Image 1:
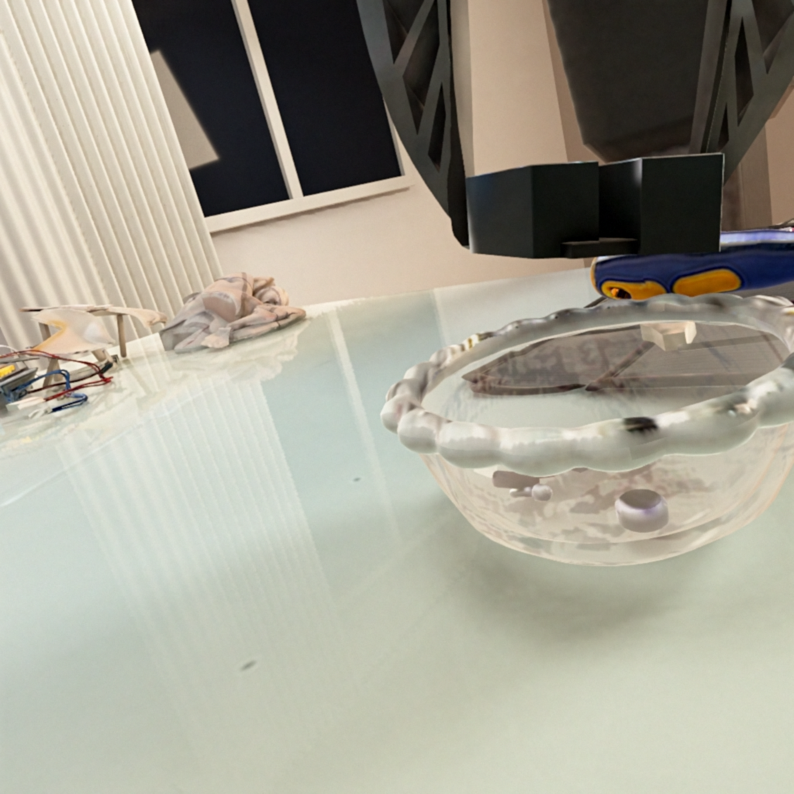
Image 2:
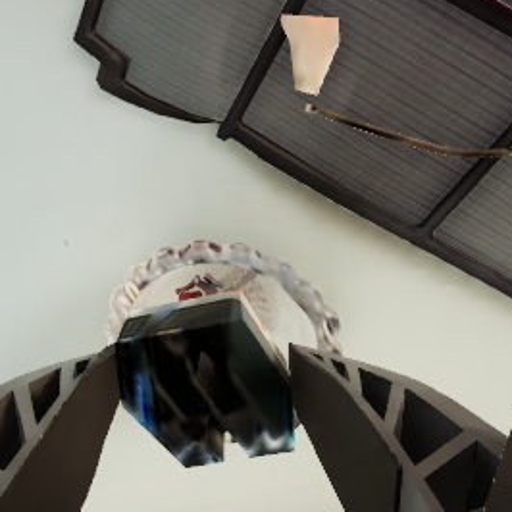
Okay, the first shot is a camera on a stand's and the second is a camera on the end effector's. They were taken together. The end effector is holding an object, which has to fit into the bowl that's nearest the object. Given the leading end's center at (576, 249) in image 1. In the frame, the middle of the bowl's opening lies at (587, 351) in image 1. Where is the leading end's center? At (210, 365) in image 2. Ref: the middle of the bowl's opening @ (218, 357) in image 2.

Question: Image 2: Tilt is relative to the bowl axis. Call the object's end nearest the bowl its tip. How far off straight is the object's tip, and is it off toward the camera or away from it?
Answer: 6°, away from the camera

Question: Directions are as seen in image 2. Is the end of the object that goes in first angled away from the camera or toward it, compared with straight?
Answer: away

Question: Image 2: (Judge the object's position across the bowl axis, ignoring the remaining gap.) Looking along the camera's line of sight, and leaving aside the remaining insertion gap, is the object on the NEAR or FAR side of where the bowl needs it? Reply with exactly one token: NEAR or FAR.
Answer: NEAR

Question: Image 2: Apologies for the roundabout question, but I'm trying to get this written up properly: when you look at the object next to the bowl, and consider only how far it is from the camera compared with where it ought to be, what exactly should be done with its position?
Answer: Move it farther from the camera

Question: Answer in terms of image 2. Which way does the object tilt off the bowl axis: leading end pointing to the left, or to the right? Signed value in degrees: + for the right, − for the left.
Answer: -10

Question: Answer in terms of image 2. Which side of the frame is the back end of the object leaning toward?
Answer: Right
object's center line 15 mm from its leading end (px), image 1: (578, 177)
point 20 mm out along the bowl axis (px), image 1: (571, 257)
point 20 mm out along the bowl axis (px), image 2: (208, 397)
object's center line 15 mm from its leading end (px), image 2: (211, 398)
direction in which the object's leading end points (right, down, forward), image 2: [-0.03, -0.38, 0.92]
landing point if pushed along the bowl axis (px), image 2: (219, 327)
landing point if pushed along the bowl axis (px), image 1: (590, 334)
